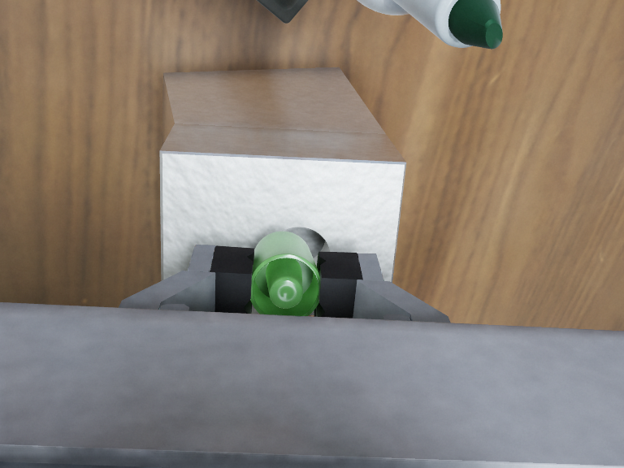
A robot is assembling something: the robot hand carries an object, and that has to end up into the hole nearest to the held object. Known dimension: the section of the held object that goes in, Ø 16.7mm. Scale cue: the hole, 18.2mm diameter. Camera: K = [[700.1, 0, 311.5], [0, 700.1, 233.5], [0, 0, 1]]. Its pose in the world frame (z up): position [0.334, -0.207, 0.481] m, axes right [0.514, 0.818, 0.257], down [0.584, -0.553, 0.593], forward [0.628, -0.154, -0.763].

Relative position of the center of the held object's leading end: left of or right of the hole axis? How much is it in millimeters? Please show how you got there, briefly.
Leading end at (282, 258), hole at (298, 257)
Gap along the axis ≈ 10.6 mm
Pushed straight in, it lands at (281, 244)
Its miss has a component of 15.9 px left
Scale that way ≈ 3.56 px/mm
Offset = 15.9 / 3.56 = 4.5 mm
Answer: left, 4.5 mm

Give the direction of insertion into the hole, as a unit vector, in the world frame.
[0.34, 0.00, -0.94]

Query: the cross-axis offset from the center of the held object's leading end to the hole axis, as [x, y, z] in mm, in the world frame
[5.8, 1.6, 2.1]

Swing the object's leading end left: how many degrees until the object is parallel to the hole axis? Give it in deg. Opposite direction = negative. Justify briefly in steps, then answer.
Leading end at (282, 258)
20 mm back along its center line: (285, 283)
If it were straight, that would be at (284, 291)
The difference has a component of 1.5 px right
At about 4.19 px/mm, that's 1.5 / 4.19 = 0.4 mm
Its back end leans asin(0.4 / 20) = 1° that way, so its leading end points left
Answer: -1

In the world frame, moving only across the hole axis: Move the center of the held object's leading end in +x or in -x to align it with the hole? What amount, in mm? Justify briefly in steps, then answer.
Move right ≈ 4.5 mm, along [0.48, 0.86, 0.17]
Move away from the camera ≈ 4.5 mm, along [0.81, -0.51, 0.29]
x: 4.5 × 0.48 + 4.5 × 0.81 = 5.8 mm
Answer: +x, 5.8 mm

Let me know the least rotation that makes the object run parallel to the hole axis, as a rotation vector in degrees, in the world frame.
[4, 4, 1]

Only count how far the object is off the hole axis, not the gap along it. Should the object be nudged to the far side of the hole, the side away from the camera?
Yes

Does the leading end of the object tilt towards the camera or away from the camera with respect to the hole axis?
away

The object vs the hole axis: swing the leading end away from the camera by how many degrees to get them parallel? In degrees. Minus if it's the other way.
-6
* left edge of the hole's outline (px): (266, 260)
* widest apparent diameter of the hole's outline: 64 px
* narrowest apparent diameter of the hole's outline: 59 px
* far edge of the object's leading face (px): (284, 286)
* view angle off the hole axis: 23°
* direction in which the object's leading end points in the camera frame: [-0.08, -0.26, 0.96]
